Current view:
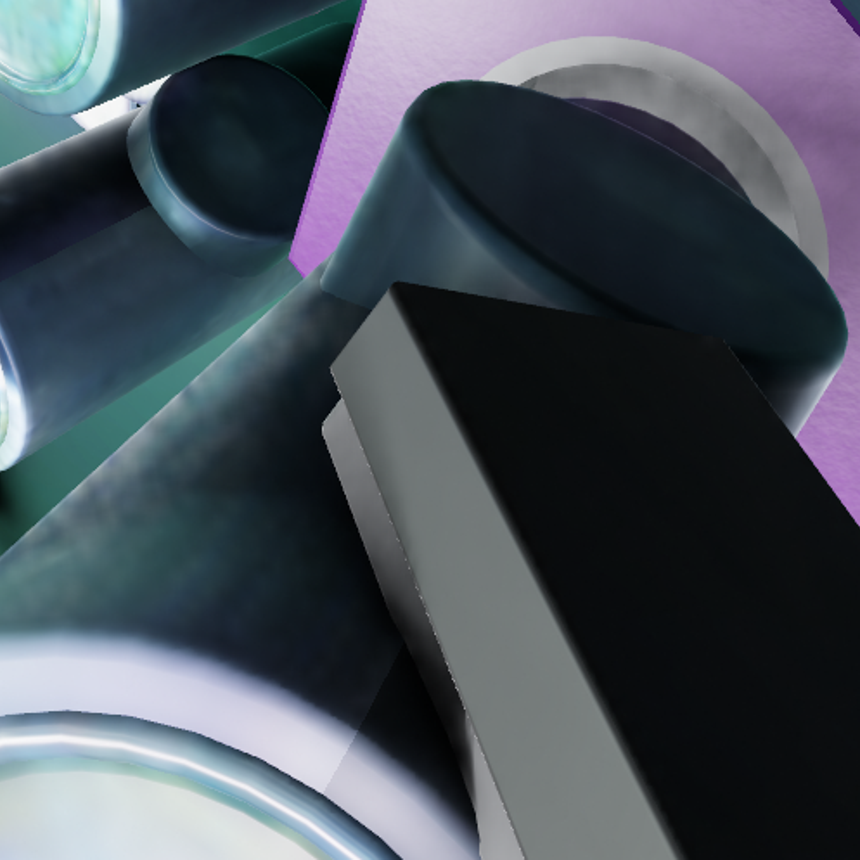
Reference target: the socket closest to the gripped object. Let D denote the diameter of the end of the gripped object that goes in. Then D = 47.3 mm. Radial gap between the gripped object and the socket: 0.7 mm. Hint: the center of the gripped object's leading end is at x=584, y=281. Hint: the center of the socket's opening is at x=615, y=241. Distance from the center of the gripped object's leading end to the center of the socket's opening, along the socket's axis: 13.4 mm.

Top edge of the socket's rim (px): x=617, y=64
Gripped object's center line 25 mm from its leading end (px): x=540, y=364
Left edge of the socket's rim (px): x=445, y=217
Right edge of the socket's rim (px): x=800, y=267
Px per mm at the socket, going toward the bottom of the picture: 7.0
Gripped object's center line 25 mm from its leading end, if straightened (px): x=514, y=378
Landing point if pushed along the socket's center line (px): x=615, y=239
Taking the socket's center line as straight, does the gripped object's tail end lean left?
No
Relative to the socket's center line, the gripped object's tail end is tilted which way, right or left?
Right
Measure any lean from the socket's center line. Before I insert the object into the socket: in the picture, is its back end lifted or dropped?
Lifted
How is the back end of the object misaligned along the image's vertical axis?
Tilted up
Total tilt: 8°
